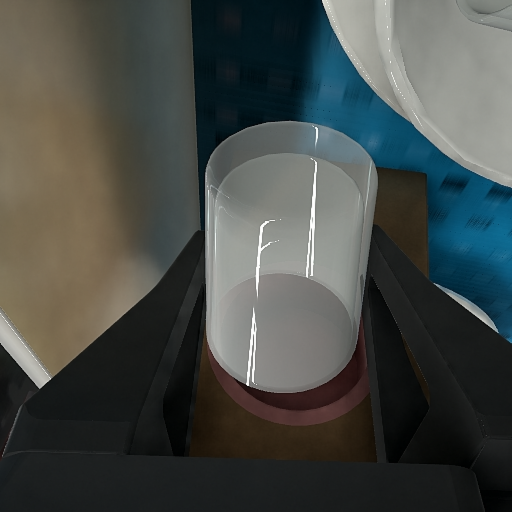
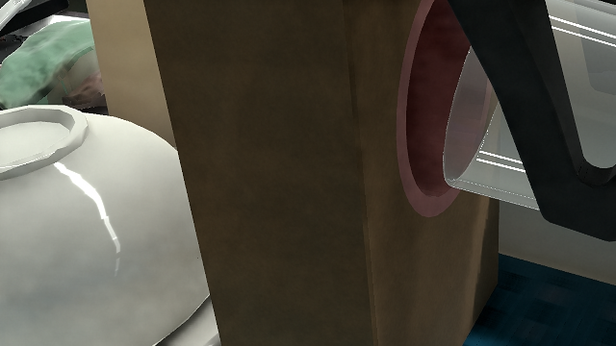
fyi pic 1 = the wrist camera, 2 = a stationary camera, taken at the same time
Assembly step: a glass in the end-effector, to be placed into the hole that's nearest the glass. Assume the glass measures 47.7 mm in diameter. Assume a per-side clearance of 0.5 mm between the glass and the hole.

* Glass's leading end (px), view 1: (281,326)
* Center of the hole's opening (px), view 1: (295,335)
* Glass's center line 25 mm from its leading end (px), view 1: (285,273)
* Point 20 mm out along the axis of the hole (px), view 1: (299,307)
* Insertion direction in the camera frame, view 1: [0.01, 0.55, 0.84]
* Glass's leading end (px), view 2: (483,84)
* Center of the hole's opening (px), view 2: (452,90)
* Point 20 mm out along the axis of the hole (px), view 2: (543,100)
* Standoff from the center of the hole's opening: 5.4 mm
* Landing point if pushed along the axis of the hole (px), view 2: (459,82)
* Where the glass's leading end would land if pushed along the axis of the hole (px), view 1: (280,333)

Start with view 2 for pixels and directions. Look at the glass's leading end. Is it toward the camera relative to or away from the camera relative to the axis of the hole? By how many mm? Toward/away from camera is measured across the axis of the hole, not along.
4.3 mm away

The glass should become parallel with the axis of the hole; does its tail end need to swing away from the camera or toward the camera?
Toward

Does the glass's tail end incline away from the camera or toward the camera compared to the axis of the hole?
Away

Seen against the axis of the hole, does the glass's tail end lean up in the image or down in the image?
Down

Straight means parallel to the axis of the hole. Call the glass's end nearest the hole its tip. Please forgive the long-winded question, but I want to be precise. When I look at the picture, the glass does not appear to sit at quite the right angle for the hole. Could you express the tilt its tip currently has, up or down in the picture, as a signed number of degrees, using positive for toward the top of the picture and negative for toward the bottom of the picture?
+9°
